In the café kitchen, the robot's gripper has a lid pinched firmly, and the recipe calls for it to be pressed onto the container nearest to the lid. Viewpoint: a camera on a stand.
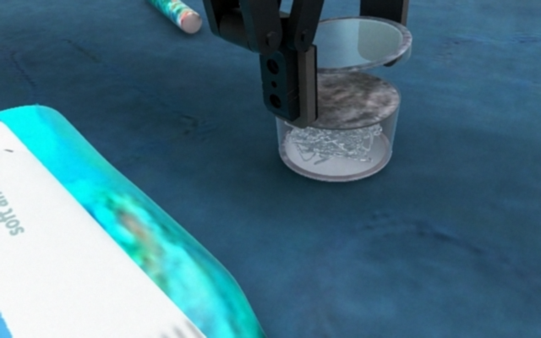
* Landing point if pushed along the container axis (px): (339, 92)
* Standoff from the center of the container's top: 19 mm
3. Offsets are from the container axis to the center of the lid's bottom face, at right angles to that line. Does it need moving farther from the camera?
No.
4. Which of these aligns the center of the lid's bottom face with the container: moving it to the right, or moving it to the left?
Left
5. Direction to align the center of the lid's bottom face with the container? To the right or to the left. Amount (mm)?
Left, 2 mm
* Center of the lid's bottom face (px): (341, 53)
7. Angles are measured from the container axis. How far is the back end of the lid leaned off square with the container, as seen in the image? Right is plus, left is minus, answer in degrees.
-5°
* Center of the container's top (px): (336, 96)
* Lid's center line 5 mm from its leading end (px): (340, 43)
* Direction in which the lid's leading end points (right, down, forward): [0.14, 0.80, 0.58]
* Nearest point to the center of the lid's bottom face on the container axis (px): (337, 57)
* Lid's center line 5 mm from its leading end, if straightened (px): (341, 43)
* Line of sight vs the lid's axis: 66°
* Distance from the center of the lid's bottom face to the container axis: 4 mm
